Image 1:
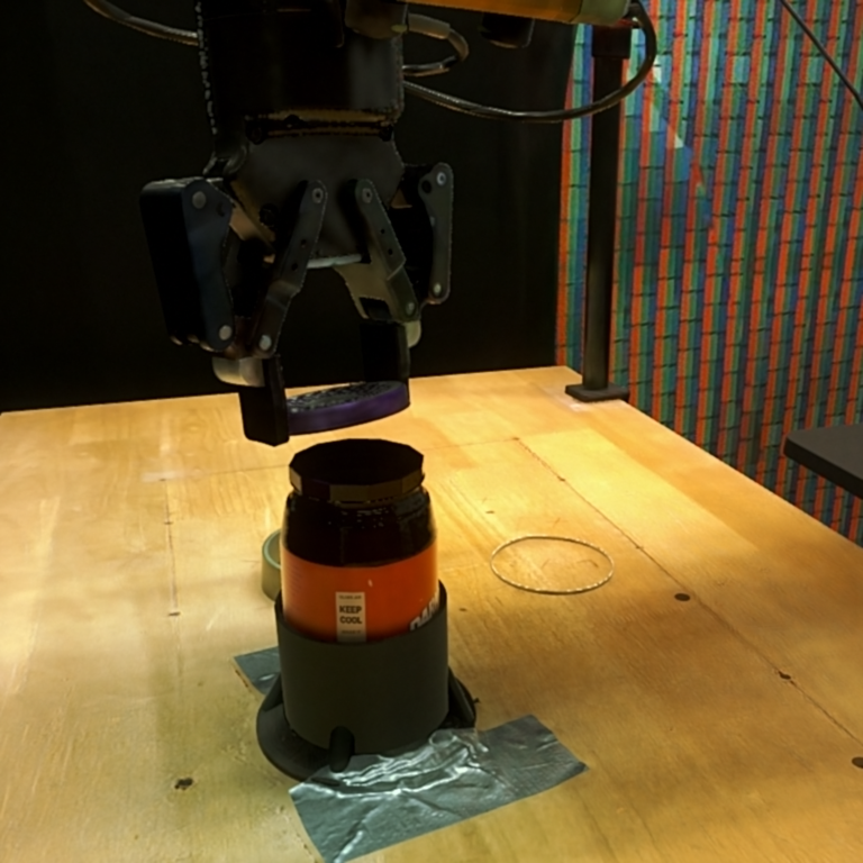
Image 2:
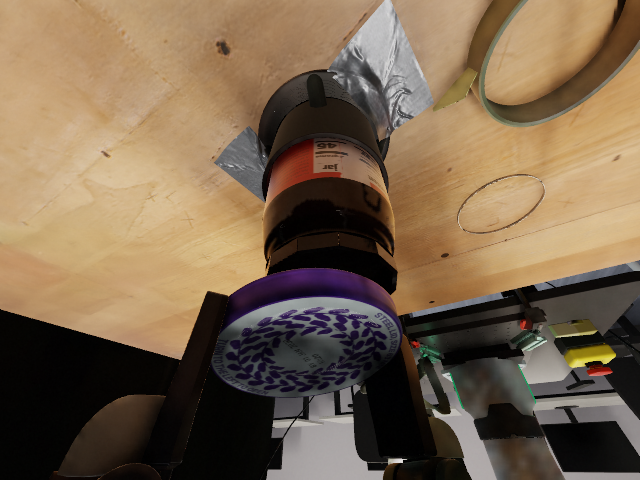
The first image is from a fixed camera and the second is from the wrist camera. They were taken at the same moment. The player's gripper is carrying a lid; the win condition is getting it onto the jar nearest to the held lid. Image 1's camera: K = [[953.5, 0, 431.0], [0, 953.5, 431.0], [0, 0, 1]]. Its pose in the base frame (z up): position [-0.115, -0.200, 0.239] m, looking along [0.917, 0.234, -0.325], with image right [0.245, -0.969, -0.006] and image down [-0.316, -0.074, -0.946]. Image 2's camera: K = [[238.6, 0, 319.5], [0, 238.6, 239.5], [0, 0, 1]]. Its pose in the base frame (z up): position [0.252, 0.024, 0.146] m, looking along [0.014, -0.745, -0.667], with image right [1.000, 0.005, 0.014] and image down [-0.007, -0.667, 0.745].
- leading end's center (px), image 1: [333, 418]
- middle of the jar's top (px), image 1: [357, 460]
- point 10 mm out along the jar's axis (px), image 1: [356, 438]
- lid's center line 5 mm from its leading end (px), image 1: [331, 406]
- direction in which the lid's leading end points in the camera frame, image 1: [0.17, 0.97, 0.18]
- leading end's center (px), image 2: [307, 333]
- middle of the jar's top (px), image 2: [330, 288]
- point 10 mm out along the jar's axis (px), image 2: [331, 309]
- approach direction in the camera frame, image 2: [-0.01, -0.74, 0.67]
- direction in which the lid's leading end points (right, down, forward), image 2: [-0.12, -0.60, 0.79]
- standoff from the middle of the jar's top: 22 mm
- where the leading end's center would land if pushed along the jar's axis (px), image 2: [308, 281]
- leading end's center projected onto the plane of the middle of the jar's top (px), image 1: [335, 466]
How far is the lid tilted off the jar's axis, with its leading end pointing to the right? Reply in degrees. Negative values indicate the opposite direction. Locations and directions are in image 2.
-6
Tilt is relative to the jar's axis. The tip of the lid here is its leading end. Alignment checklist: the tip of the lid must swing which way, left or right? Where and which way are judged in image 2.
right
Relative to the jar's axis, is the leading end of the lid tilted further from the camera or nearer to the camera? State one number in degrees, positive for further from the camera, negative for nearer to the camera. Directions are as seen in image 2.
11
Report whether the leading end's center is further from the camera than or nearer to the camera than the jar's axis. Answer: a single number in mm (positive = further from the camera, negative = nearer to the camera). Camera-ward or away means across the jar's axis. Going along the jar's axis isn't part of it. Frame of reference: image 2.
-6
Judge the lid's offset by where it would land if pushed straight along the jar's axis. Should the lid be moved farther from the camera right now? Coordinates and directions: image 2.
Yes
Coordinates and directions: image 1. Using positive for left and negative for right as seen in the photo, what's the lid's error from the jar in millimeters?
+9 mm
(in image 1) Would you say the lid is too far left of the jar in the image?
Yes
